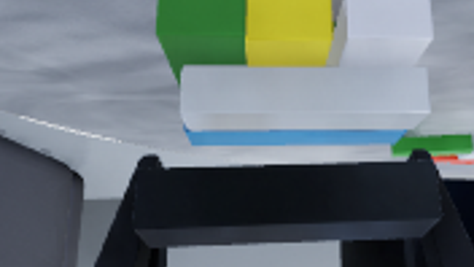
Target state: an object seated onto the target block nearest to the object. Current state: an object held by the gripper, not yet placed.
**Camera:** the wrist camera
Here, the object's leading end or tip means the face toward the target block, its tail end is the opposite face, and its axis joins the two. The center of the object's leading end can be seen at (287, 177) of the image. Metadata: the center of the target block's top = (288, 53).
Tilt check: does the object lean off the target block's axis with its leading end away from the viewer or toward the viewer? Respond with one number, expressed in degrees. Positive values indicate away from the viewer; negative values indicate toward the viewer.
8.3

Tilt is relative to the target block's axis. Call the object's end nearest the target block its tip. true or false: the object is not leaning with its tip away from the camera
false
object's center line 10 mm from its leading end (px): (289, 232)
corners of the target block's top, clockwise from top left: (243, 39), (335, 39), (327, 66), (245, 66)
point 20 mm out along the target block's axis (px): (289, 156)
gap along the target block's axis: 23.7 mm
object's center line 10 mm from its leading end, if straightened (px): (288, 234)
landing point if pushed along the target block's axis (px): (286, 54)
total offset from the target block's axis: 0.3 mm
